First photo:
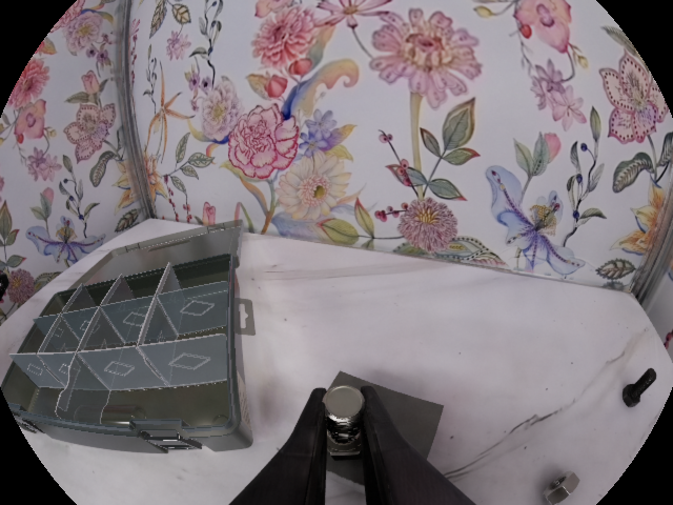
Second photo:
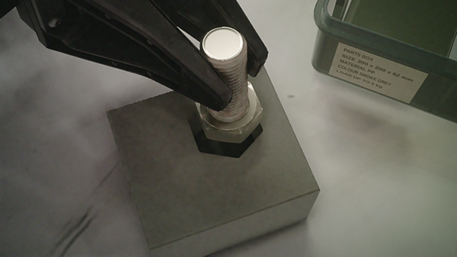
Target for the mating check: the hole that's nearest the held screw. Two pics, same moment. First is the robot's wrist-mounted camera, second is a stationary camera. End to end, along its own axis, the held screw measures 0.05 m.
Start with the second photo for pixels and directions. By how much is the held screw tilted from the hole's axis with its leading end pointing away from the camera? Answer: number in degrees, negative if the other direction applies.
-2
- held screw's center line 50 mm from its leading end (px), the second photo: [222, 43]
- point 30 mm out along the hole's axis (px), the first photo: [348, 417]
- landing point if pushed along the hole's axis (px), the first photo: [343, 437]
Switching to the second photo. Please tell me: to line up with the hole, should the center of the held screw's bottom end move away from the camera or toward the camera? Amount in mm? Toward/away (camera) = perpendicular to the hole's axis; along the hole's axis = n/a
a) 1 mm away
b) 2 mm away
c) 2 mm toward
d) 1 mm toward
c
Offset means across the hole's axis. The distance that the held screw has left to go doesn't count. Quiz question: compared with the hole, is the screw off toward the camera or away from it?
Away from it
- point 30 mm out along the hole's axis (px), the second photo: [225, 89]
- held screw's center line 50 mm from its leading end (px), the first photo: [343, 401]
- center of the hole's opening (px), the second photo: [225, 124]
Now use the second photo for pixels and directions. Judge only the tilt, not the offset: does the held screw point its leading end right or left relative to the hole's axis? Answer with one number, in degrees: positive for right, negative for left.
3
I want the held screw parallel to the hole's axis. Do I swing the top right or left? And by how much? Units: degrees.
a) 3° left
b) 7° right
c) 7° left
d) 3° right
d
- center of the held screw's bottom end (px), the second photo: [229, 116]
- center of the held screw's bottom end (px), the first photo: [343, 435]
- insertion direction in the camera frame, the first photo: [0.04, 0.86, 0.50]
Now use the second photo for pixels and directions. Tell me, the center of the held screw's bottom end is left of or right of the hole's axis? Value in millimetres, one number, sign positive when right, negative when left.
2
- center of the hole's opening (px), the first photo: [348, 437]
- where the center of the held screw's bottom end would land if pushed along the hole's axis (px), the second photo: [229, 120]
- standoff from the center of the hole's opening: 4 mm
